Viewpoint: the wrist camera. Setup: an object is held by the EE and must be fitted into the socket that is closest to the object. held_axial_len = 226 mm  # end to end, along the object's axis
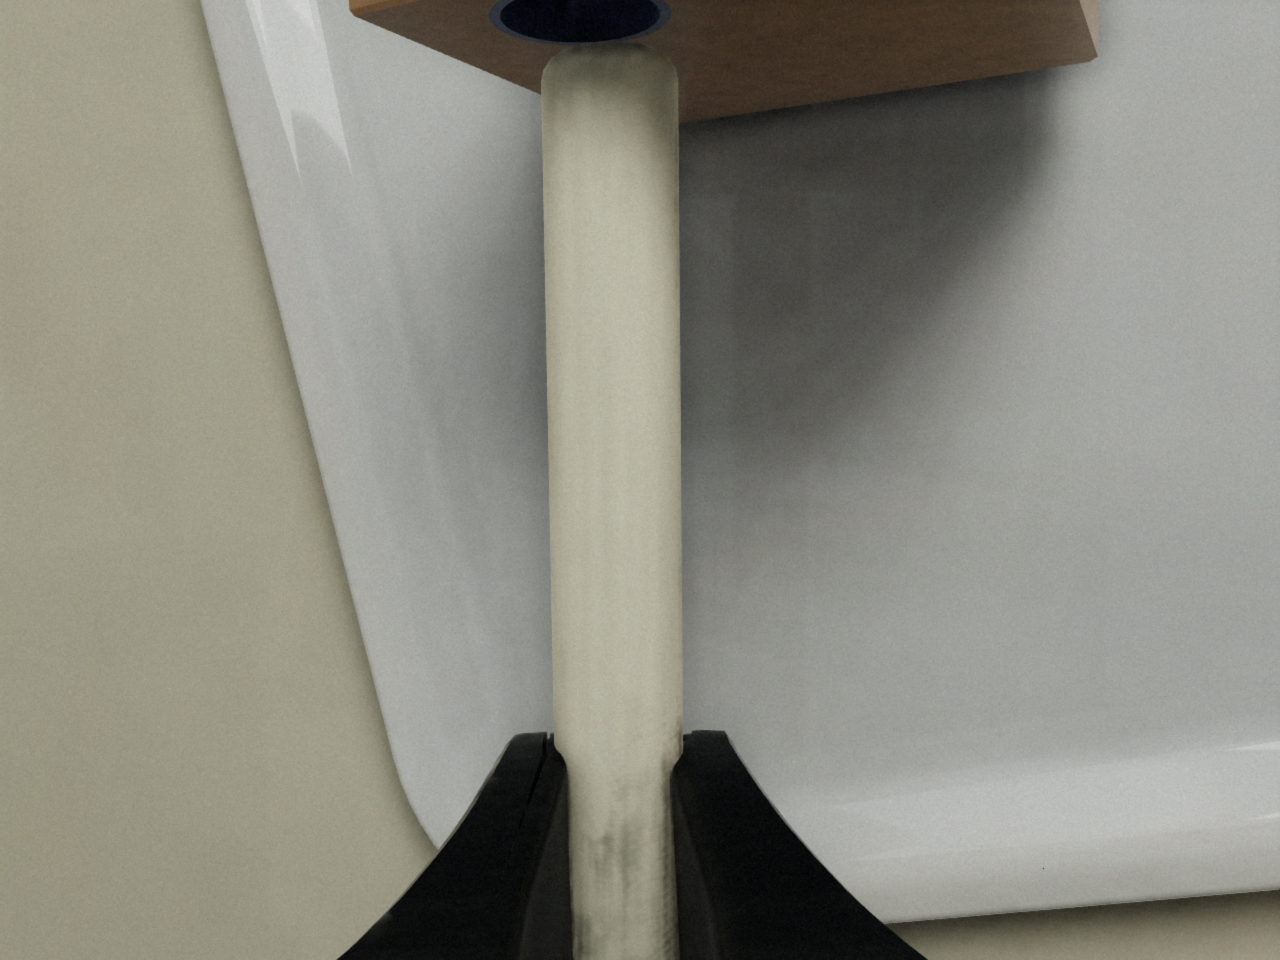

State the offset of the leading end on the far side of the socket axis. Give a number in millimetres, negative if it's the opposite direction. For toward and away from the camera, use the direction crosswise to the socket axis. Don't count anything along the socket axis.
3.4

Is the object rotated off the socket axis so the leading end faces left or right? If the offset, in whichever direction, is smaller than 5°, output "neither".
neither

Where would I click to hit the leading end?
(609, 55)

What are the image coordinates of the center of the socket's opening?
(580, 17)

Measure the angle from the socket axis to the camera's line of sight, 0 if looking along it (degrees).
71°

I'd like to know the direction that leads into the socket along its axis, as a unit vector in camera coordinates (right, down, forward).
[-0.02, -1.00, -0.09]

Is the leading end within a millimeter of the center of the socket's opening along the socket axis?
No

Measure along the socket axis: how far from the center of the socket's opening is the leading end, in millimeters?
2.7 mm

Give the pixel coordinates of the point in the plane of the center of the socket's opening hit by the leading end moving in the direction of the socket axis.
(608, 28)
